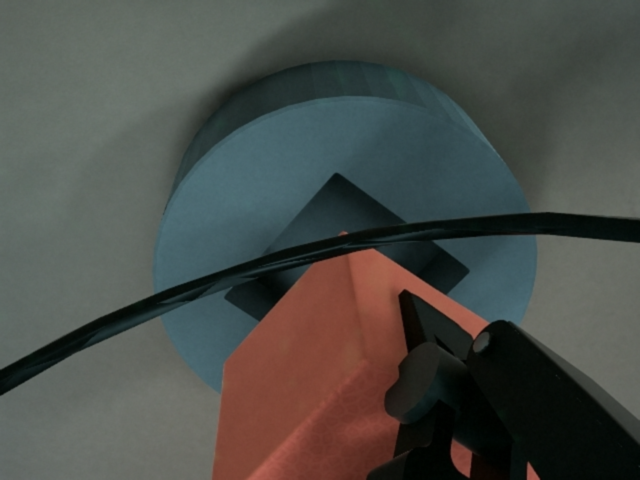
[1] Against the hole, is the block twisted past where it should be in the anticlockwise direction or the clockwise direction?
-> anticlockwise
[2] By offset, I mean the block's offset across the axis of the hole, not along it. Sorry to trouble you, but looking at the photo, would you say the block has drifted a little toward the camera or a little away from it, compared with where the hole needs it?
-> away
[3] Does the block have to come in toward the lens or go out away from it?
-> in
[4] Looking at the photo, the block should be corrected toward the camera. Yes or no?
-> Yes
